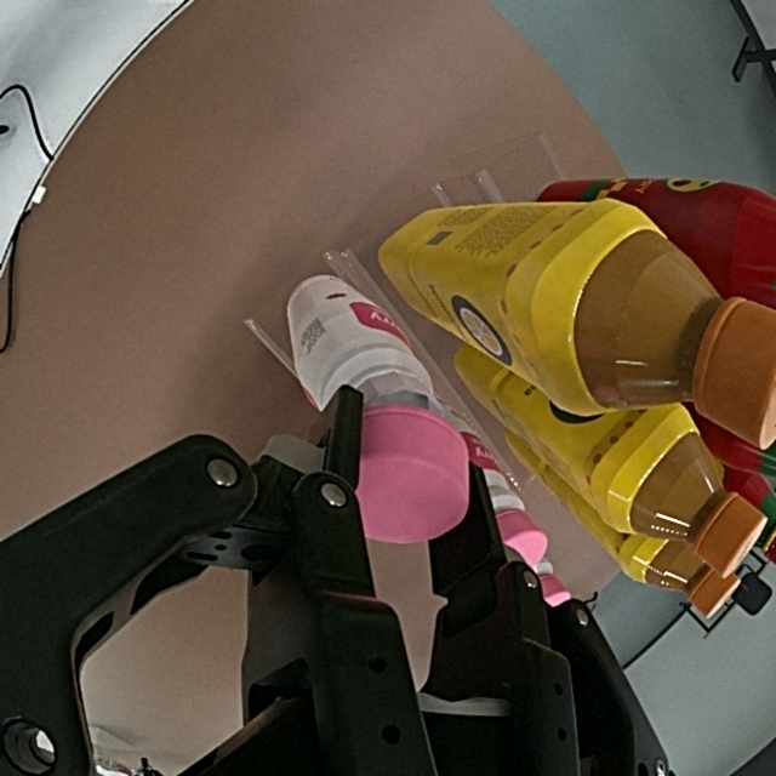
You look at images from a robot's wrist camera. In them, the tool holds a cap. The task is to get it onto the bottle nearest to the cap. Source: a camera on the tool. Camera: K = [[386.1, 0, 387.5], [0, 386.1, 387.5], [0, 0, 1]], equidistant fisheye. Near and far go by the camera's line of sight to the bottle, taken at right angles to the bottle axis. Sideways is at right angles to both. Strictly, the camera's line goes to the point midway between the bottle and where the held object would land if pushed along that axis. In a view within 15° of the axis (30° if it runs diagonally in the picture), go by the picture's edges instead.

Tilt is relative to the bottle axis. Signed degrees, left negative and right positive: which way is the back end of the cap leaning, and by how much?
-26°
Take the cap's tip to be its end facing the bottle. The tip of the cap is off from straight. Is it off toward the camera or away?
toward
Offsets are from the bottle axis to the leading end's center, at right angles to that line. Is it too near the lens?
Yes
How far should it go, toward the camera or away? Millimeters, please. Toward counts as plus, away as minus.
-1.6 mm
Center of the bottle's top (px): (398, 434)
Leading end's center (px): (399, 454)
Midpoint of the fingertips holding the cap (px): (396, 451)
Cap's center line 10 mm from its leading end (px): (396, 480)
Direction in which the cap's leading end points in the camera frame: [0.11, -0.60, 0.79]
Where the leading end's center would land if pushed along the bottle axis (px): (388, 435)
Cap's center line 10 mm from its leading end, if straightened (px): (410, 473)
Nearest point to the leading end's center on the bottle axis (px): (410, 453)
